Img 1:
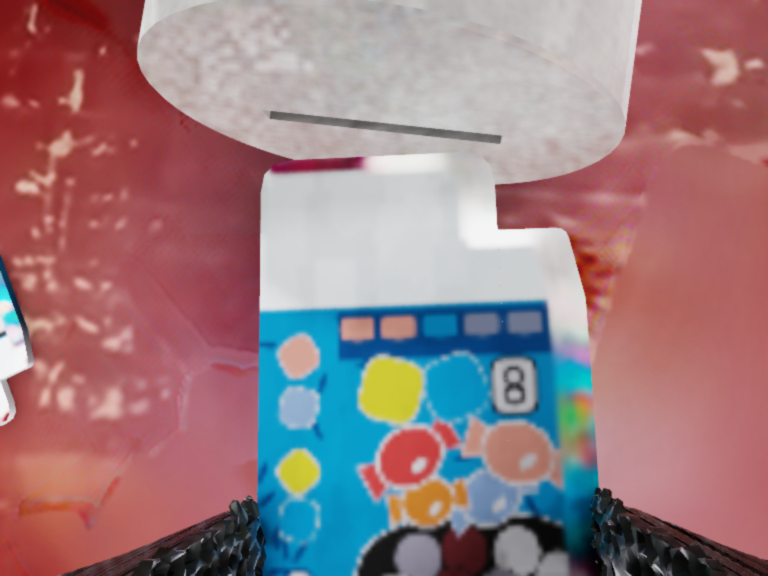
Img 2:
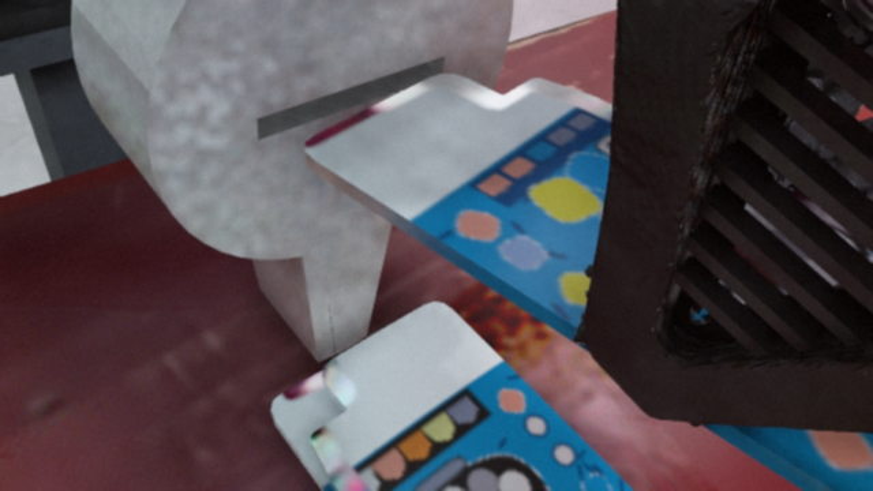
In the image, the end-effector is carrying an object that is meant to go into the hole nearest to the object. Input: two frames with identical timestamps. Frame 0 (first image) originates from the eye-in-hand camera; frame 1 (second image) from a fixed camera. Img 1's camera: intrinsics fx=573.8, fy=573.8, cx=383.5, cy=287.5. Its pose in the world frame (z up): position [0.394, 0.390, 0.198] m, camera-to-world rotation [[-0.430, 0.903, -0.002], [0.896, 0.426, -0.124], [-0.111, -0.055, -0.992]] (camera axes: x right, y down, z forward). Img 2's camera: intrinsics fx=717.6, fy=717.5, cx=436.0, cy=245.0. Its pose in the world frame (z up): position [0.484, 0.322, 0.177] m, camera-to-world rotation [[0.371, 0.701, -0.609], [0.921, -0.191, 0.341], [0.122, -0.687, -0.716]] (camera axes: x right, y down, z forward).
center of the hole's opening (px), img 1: [380, 126]
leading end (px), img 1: [375, 158]
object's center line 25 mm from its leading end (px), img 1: [378, 287]
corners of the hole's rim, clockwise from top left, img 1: [261, 109], [502, 135], [500, 144], [269, 118]
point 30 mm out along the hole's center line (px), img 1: [358, 281]
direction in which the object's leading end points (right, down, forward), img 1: [-0.02, -0.99, 0.13]
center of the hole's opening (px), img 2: [358, 95]
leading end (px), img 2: [375, 110]
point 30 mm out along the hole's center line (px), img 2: [451, 178]
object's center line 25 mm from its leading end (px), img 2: [473, 164]
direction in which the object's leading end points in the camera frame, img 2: [-0.76, -0.48, 0.43]
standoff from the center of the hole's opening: 6 mm
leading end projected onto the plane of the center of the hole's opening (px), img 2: [357, 94]
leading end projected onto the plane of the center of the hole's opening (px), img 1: [379, 126]
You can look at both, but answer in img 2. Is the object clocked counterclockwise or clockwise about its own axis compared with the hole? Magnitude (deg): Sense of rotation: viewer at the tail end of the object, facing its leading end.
1° clockwise
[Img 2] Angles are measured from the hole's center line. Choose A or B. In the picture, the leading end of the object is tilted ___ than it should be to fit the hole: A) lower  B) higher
A
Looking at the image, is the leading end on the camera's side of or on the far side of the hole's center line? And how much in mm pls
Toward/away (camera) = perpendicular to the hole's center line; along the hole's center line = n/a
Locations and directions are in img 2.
0 mm
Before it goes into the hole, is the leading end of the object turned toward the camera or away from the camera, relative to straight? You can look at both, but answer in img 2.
toward
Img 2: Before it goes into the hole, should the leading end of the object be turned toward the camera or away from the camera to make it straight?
away
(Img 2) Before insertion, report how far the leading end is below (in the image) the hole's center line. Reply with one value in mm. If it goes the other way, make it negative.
0
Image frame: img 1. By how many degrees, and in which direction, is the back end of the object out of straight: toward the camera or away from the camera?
6°, toward the camera
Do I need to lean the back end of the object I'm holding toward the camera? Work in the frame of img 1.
No.
